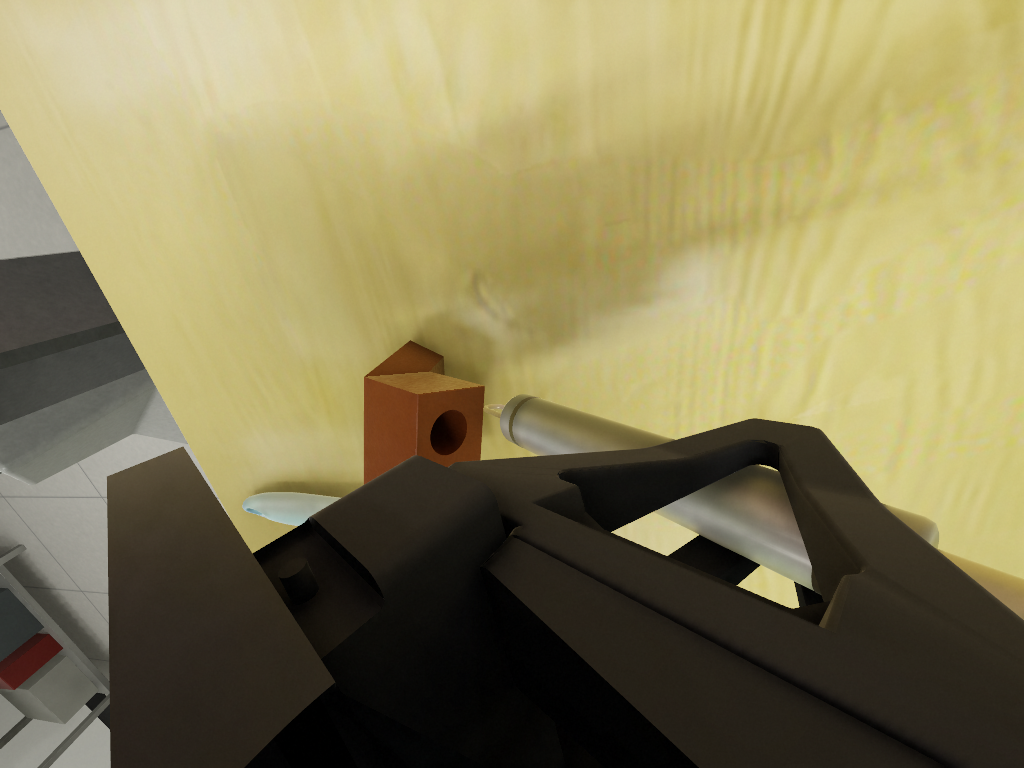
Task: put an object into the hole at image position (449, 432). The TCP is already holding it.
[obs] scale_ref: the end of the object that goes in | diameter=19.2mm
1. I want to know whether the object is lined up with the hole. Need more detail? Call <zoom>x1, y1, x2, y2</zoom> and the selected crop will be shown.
<zoom>380, 270, 660, 550</zoom>
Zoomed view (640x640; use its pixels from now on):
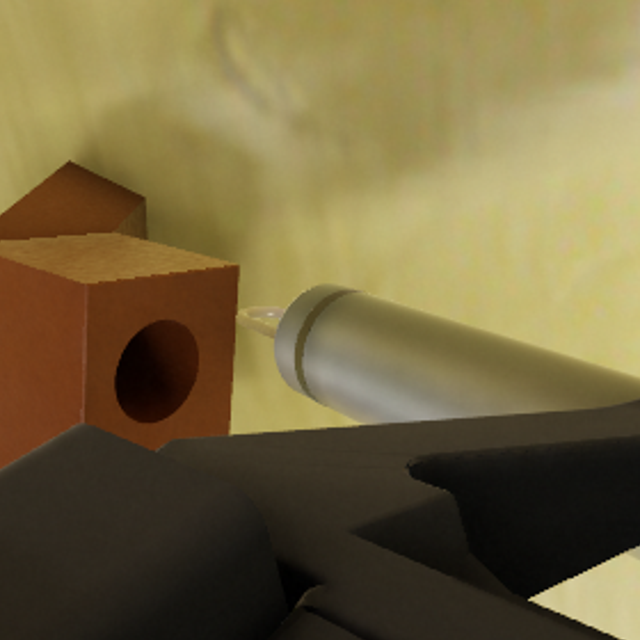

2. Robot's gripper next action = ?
Swing the object's back end 3.6° toward the top of the picture and 11.9° further from the camera, pivoting on its leading end. Shift the object 16.2 mm toward the bottom of the picture and 2.2 mm nearer to the camera. Then guide it straight in.
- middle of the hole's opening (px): [158, 371]
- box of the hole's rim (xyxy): [114, 319, 198, 423]
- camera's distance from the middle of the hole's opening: 17.8 cm
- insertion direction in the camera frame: [-0.74, -0.17, 0.65]
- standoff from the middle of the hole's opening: 15.5 mm
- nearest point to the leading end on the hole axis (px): [213, 393]
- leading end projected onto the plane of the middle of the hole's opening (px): [195, 294]
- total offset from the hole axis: 16.4 mm
